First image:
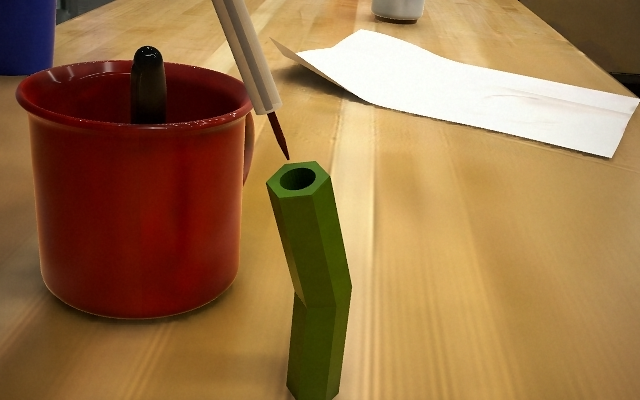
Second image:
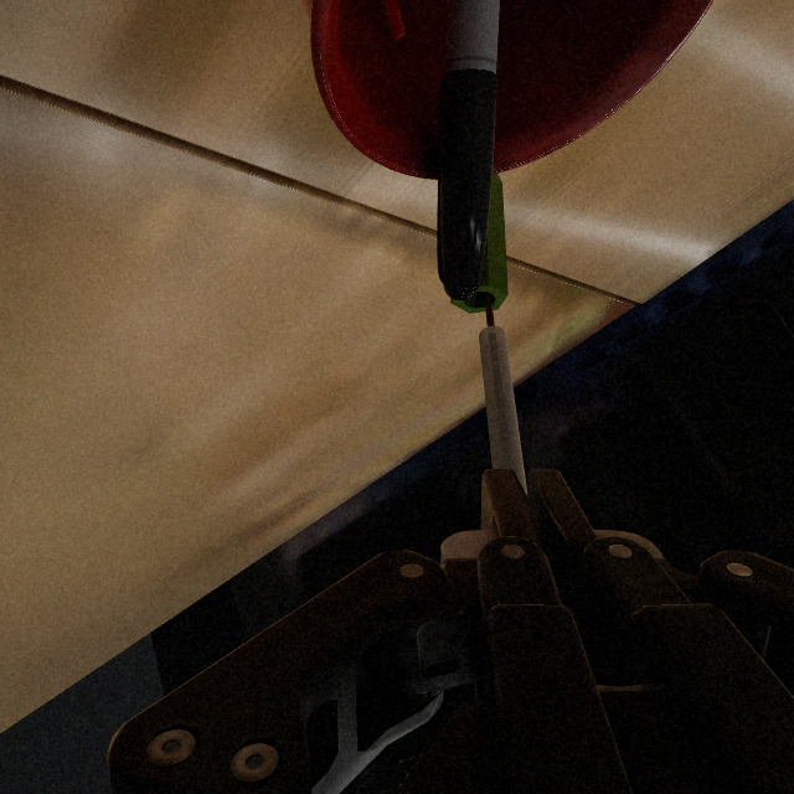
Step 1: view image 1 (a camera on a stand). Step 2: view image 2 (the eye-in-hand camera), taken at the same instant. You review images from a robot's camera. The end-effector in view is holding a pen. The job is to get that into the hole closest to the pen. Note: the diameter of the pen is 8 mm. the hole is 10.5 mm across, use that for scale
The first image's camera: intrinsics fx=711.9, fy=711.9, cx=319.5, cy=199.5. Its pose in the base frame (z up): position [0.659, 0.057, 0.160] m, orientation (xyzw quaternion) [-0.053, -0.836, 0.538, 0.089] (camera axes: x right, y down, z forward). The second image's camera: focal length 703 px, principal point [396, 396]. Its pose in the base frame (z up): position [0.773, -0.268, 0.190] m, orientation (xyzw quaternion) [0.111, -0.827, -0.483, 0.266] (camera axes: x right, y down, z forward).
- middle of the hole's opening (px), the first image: [297, 178]
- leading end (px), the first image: [288, 159]
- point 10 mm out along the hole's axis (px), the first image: [291, 150]
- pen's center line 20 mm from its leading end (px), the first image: [264, 96]
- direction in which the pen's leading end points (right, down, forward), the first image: [0.32, 0.86, 0.39]
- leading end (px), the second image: [487, 298]
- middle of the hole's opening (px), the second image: [479, 299]
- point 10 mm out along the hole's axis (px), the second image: [480, 327]
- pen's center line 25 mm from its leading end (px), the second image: [494, 357]
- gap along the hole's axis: 0.30 cm
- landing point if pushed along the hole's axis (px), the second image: [487, 290]
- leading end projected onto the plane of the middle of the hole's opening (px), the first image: [290, 168]
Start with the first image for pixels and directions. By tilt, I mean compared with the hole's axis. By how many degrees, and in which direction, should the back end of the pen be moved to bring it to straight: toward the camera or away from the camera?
15°, toward the camera
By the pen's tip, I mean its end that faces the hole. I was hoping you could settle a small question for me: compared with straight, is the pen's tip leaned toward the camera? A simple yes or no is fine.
Yes
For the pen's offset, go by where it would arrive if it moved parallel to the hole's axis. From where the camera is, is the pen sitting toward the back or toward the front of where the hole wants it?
back
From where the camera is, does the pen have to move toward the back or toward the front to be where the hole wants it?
front
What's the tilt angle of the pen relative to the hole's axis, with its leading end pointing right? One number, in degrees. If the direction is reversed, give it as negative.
7
